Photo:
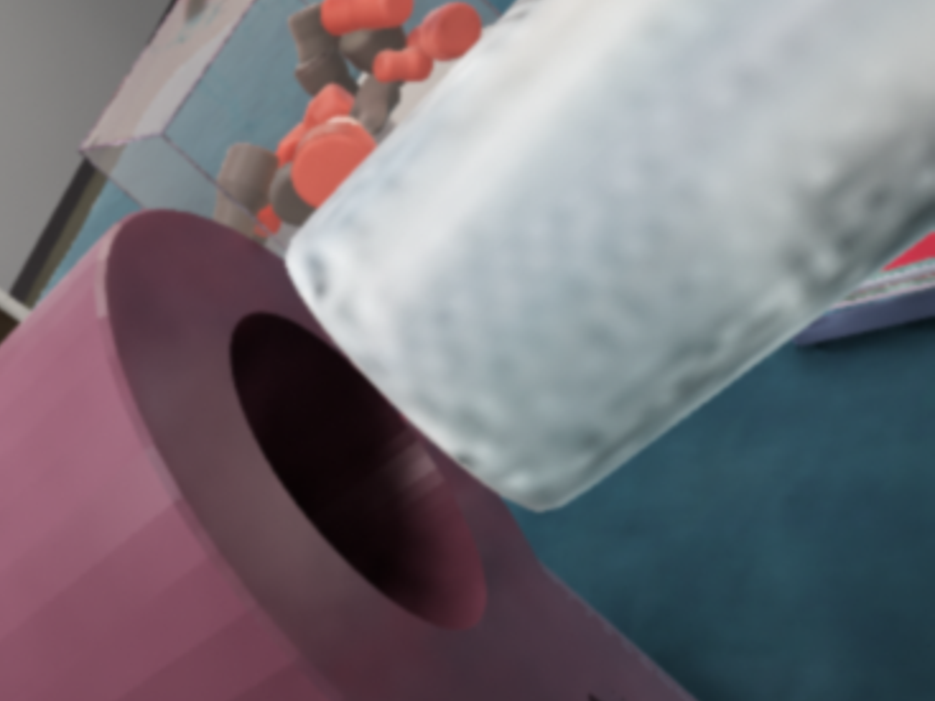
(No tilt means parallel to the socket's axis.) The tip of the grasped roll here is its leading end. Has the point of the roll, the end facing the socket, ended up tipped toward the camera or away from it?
Toward the camera
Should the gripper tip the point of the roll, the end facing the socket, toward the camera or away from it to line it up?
Away from it
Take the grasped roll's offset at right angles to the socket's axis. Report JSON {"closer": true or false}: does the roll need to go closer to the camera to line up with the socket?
{"closer": false}
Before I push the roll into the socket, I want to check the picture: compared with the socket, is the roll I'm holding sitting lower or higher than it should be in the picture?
higher
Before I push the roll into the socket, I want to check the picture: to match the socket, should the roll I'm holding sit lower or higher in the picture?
lower
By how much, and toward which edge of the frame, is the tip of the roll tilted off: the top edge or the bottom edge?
5° toward the bottom edge
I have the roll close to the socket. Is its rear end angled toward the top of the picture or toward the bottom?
Top
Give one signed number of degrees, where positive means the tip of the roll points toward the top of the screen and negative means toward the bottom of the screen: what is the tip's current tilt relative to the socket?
-5
